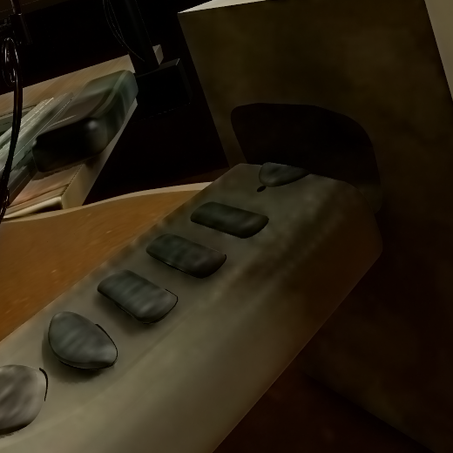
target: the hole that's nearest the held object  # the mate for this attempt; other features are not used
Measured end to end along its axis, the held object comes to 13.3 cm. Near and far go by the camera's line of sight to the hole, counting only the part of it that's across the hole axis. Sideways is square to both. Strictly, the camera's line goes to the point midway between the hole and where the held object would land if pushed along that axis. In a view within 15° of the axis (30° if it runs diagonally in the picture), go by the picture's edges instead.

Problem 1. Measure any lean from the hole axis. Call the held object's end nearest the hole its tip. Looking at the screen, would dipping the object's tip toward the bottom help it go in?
Yes
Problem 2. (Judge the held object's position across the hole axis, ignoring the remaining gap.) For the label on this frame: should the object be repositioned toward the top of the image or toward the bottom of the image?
Top
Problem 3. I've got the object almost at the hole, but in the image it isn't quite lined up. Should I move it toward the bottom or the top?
top
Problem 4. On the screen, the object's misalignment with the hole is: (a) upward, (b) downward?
(b) downward
